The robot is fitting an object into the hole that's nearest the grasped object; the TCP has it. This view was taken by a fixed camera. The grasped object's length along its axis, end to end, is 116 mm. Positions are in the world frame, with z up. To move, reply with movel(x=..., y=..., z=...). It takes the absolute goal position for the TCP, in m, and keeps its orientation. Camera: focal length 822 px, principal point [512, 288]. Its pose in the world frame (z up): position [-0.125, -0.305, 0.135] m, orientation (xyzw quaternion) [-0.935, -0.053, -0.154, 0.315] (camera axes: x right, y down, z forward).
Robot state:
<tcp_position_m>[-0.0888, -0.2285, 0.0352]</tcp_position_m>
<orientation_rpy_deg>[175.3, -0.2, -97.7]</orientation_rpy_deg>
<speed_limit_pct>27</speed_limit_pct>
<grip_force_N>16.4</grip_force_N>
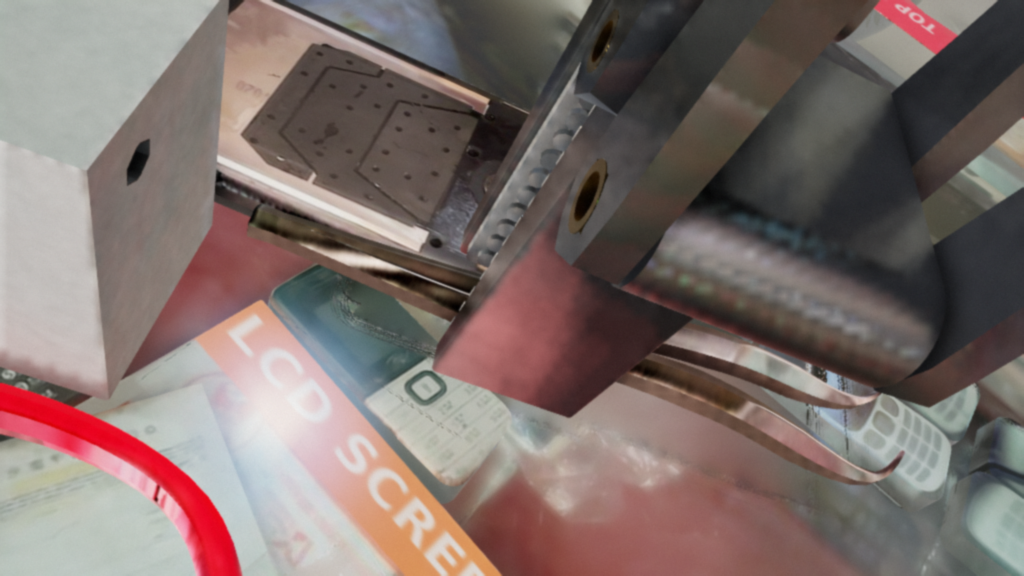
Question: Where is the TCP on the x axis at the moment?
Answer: -0.0888
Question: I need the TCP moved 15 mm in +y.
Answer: movel(x=-0.0888, y=-0.2135, z=0.0352)
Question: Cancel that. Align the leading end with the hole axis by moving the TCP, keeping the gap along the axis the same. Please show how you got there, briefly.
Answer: Now at [-0.0888, -0.2285, 0.0352]
Move by [0.0009, 0.0048, -0.0023]
x: -0.0888 + 0.0009 = -0.0879
y: -0.2285 + 0.0048 = -0.2237
z: 0.0352 - 0.0023 = 0.0329
=> movel(x=-0.0879, y=-0.2237, z=0.0329)
